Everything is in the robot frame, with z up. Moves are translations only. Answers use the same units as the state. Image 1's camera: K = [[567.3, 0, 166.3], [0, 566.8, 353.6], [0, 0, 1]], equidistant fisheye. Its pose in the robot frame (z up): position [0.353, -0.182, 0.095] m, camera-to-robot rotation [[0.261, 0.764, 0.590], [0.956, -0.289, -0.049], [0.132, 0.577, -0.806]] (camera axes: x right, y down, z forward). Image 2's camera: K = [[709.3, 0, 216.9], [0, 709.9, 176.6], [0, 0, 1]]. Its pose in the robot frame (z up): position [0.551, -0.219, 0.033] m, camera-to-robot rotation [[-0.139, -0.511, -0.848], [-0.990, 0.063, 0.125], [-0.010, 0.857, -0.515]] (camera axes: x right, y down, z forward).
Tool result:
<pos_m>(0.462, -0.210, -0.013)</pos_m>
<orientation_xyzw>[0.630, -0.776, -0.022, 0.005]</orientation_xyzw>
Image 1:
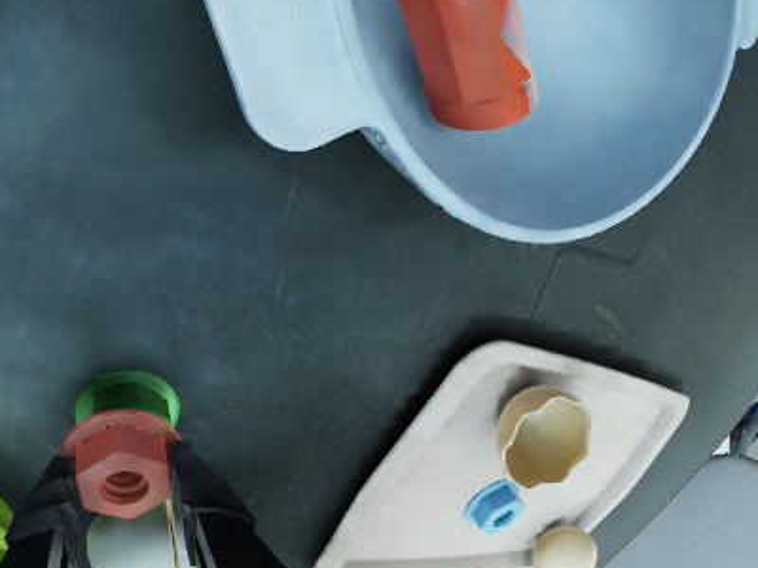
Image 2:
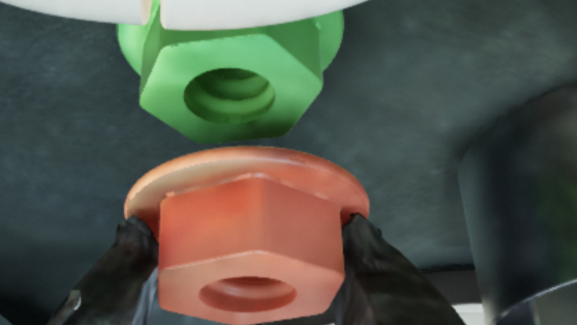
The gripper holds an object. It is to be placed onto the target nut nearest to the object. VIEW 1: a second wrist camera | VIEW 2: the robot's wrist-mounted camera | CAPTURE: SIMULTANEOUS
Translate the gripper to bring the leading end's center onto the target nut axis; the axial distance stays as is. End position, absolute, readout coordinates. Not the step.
(0.470, -0.209, -0.013)
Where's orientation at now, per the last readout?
[0.630, -0.776, -0.022, 0.005]
